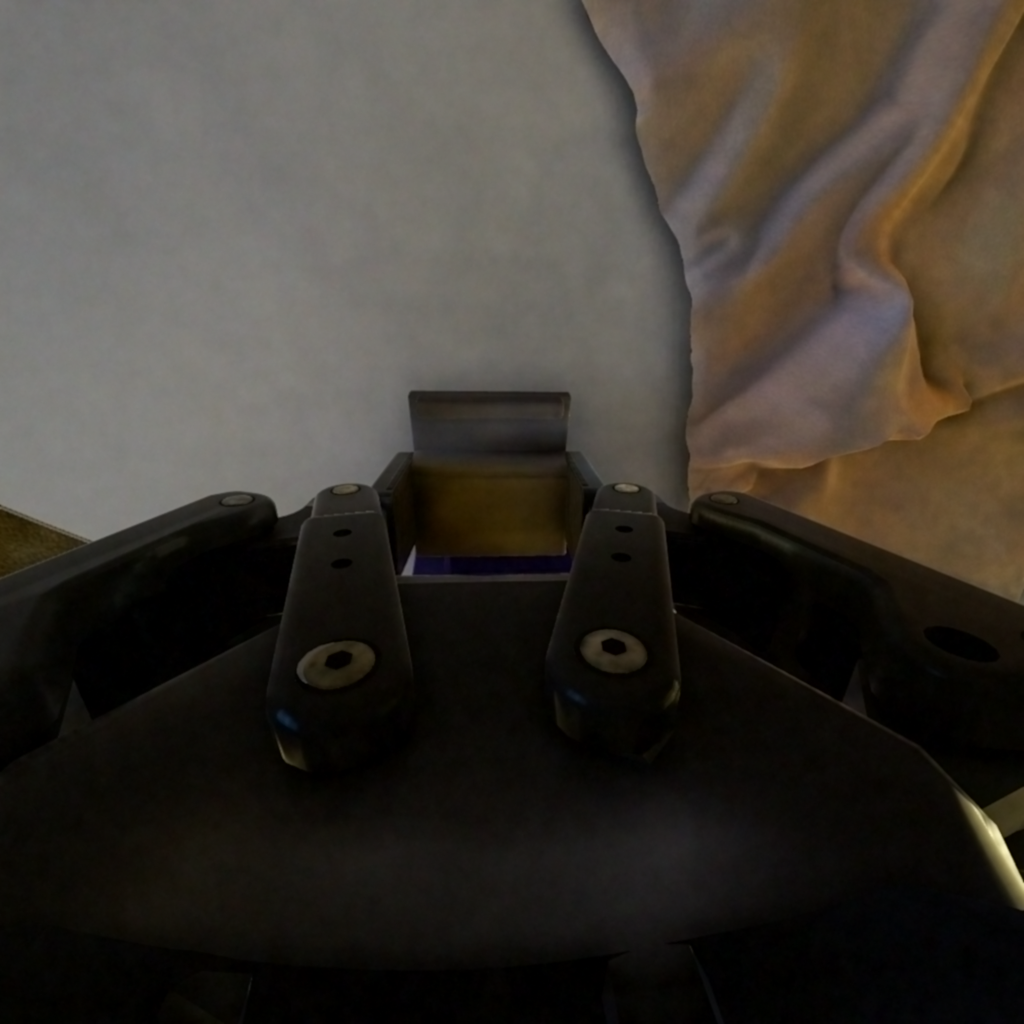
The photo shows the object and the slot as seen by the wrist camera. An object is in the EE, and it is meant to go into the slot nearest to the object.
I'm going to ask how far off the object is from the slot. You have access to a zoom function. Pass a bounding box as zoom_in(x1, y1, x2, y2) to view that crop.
zoom_in(370, 320, 690, 640)
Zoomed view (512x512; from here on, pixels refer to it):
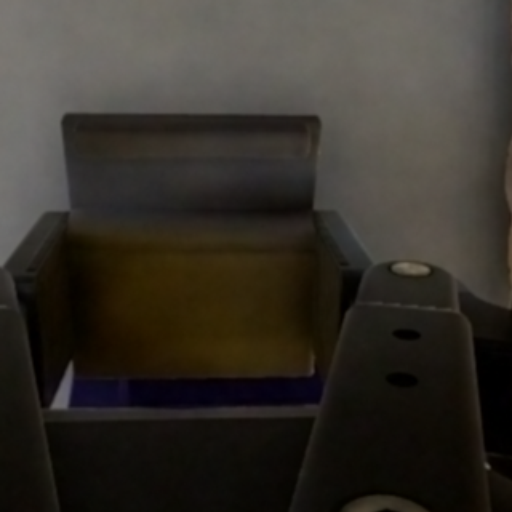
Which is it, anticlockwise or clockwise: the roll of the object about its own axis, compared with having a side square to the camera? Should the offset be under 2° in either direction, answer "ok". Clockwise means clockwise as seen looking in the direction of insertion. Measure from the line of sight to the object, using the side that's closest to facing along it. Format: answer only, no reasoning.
ok
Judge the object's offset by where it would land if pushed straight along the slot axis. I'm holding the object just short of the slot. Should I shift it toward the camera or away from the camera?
I should shift it away from the camera.
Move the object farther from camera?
Yes
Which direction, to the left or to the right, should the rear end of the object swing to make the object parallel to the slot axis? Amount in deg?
Left, 1°
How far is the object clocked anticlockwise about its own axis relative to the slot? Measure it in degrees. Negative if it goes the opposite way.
0
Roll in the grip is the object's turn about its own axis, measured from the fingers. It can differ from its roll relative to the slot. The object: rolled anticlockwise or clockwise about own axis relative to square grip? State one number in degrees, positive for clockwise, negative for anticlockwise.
-1
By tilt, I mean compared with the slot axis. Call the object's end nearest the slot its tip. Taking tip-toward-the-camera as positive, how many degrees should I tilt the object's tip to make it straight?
-5 degrees
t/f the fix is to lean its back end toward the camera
true
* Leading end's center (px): (193, 347)
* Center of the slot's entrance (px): (230, 365)
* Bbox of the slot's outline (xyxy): [116, 328, 349, 406]
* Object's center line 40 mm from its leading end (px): (193, 149)
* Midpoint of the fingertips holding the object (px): (192, 262)
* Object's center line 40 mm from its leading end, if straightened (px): (190, 160)
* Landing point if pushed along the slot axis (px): (193, 372)
